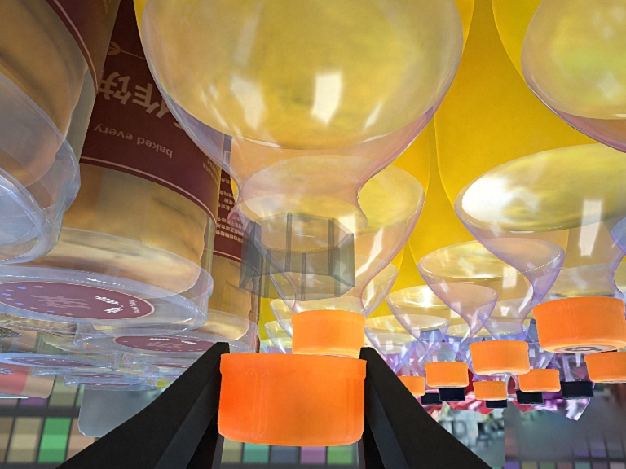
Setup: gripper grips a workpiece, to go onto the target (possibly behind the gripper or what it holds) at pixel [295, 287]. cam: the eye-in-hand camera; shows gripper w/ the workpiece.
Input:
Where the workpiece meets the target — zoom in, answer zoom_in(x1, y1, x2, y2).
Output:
zoom_in(110, 189, 390, 469)
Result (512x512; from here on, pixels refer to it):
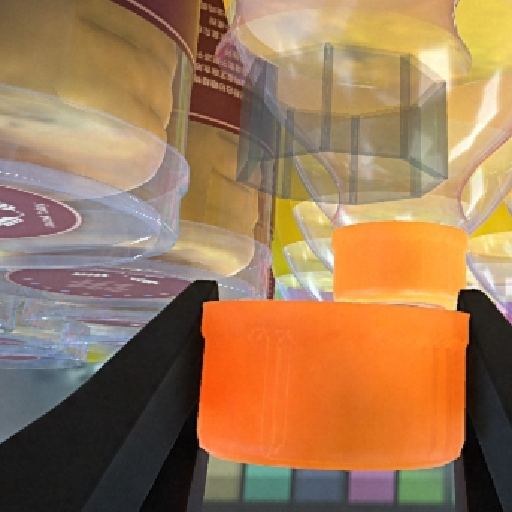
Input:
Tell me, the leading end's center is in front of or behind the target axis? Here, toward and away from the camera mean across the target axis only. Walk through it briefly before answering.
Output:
Leading end at (337, 310), target at (340, 179)
Gap along the axis ≈ 15.5 mm
Pushed straight on, it lands at (341, 184)
Its miss has a component of 4.4 px away from the viewer
Scale that way ≈ 2.13 px/mm
Offset = 4.4 / 2.13 = 2.1 mm
Final answer: Behind
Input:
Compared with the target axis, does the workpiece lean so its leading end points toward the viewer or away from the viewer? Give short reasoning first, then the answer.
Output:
If it were straight, the workpiece would be seen about 83° from end-on
It's seen about 87° from end-on
Its rear end leans 87 - 83 = 4° away from the viewer, so its leading end points toward the viewer
Final answer: Toward
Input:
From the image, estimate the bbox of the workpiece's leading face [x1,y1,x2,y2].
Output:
[202, 299, 470, 318]
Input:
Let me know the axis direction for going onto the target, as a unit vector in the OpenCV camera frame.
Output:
[0.02, -0.93, 0.37]
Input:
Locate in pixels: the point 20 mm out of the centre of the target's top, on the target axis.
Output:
(335, 348)
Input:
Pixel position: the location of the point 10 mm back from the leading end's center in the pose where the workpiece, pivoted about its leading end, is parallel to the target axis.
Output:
(334, 399)
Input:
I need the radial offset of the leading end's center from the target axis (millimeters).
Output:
2.1
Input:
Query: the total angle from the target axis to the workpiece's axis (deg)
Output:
4
